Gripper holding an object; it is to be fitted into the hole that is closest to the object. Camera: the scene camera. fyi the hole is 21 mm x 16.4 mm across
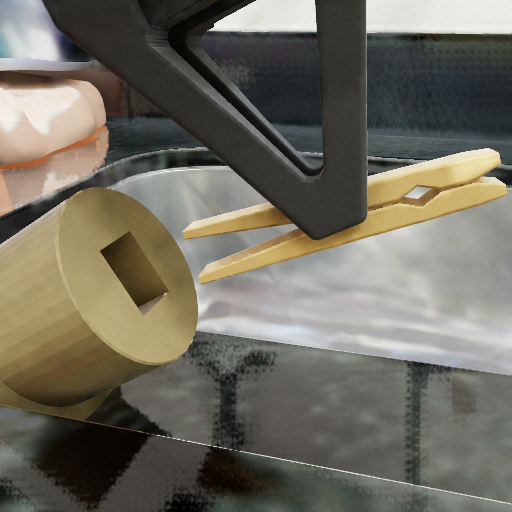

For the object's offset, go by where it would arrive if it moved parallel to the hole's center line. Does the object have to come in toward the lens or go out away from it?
in
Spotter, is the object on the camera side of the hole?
No
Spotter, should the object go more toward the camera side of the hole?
Yes
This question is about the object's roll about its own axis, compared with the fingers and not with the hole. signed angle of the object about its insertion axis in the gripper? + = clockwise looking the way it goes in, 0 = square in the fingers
+3°
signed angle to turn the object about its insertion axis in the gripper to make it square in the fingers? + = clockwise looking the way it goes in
-3°
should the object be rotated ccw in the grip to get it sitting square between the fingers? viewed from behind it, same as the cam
yes
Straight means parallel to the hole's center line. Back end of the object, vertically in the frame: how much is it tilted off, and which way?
13°, down
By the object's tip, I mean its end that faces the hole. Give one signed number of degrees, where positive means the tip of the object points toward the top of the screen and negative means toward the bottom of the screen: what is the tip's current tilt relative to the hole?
13
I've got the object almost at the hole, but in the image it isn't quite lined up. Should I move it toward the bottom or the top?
top
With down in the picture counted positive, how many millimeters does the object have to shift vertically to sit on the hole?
-3 mm
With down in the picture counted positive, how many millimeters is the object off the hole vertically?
3 mm
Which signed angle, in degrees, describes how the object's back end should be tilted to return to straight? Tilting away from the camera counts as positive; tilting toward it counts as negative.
-11°
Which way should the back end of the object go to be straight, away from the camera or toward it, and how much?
Toward the camera, 11 degrees.
